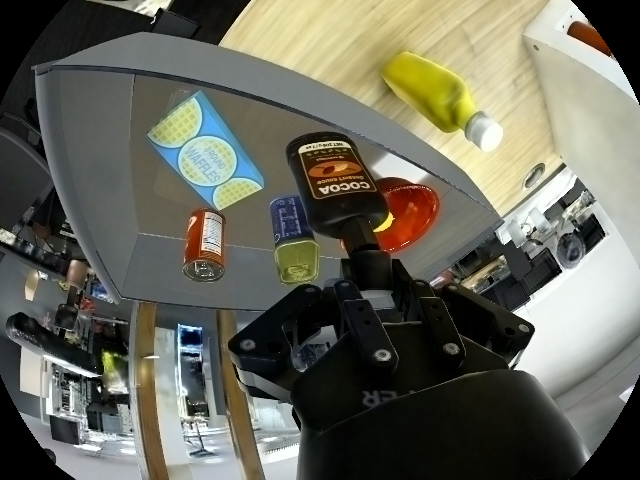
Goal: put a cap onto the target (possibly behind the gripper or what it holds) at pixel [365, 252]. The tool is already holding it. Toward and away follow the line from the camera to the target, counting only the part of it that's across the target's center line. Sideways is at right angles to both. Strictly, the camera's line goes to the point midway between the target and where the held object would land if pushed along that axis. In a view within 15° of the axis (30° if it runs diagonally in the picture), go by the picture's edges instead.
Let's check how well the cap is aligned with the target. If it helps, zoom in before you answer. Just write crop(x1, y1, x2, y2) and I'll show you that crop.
crop(310, 220, 410, 320)
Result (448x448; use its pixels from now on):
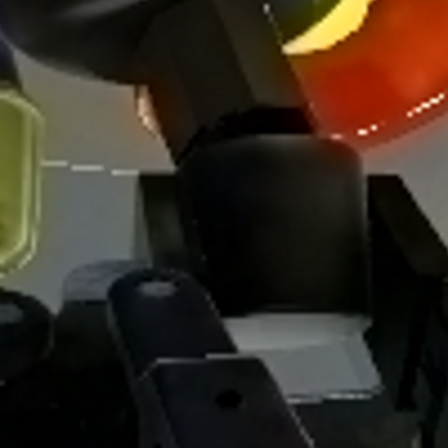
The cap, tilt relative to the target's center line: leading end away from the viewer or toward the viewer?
toward
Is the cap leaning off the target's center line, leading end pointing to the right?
yes
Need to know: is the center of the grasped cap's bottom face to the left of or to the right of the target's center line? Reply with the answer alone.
right
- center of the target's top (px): x=248, y=147
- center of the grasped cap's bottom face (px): x=269, y=168
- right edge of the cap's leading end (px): x=364, y=159
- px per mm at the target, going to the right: 6.2
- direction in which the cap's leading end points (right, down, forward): [0.03, -0.91, 0.41]
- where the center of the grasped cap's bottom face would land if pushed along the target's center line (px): x=259, y=142
